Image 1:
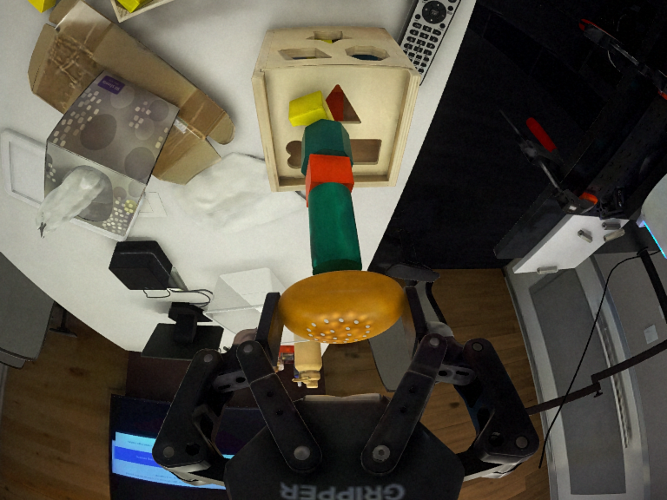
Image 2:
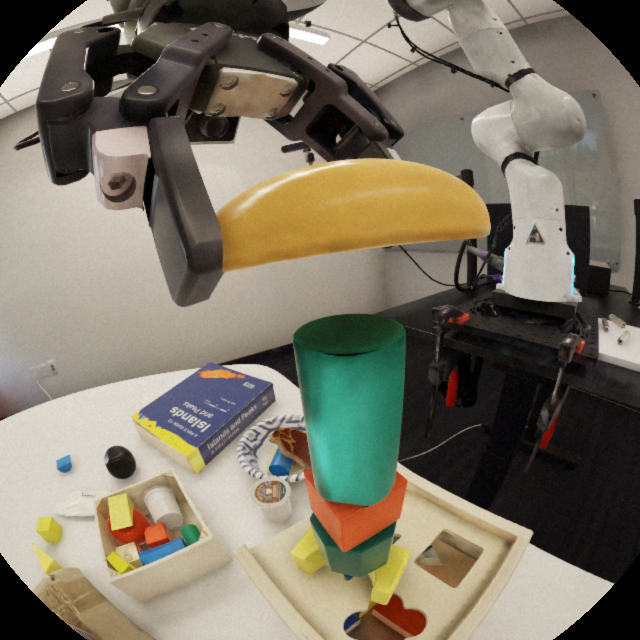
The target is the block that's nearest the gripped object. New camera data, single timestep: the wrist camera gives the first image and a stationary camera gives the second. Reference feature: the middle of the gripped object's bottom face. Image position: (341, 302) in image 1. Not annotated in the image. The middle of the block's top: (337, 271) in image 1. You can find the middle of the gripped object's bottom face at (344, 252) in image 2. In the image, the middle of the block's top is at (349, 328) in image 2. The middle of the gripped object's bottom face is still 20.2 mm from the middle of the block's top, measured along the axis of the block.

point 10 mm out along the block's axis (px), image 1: (339, 286)
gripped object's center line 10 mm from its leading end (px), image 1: (342, 318)
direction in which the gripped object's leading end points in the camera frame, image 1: [-0.07, -0.80, 0.60]
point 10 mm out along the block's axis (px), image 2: (346, 291)
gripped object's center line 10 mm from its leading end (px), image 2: (338, 214)
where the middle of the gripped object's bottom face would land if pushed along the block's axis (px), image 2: (349, 327)
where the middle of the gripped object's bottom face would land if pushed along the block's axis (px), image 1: (338, 271)

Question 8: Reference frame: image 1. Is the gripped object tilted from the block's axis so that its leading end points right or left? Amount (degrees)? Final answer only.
0°

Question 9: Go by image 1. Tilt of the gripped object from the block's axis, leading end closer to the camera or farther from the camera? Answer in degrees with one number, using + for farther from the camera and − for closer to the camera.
5

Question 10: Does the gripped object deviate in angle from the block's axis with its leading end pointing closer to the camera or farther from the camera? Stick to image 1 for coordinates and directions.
farther

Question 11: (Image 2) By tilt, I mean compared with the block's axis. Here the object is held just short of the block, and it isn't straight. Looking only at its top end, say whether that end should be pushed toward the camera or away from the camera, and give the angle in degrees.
Toward the camera, 3°

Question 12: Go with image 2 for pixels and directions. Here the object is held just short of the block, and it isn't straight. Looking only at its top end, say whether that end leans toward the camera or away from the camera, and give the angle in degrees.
Away from the camera, 3°
